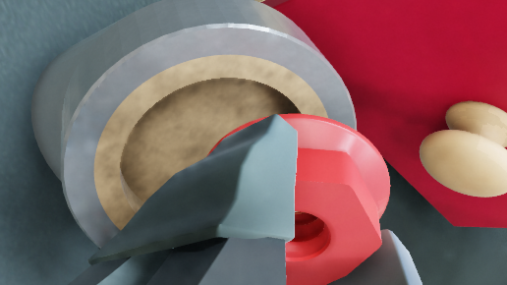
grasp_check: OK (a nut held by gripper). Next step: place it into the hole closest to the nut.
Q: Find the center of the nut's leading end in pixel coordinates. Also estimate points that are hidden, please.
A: (294, 187)
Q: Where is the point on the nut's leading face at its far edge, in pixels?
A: (319, 248)
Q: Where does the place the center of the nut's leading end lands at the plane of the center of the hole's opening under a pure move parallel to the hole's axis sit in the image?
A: (271, 141)
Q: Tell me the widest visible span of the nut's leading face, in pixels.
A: 189 px
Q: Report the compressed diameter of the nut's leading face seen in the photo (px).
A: 138 px
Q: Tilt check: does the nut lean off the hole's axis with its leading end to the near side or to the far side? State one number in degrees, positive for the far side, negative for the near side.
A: -2
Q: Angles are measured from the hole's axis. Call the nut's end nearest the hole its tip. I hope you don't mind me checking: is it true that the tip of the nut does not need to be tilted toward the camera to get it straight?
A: Yes
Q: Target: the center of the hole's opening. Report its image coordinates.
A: (219, 164)
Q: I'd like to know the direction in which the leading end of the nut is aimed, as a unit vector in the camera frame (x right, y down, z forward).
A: [0.01, -0.59, 0.81]
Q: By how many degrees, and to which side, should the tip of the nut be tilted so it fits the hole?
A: 19° to the left
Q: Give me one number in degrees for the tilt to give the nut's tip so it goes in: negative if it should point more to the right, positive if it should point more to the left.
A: +19°
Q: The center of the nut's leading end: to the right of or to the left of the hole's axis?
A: Right
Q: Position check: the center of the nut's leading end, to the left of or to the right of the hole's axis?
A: Right
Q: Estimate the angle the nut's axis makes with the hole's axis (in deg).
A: 19 deg
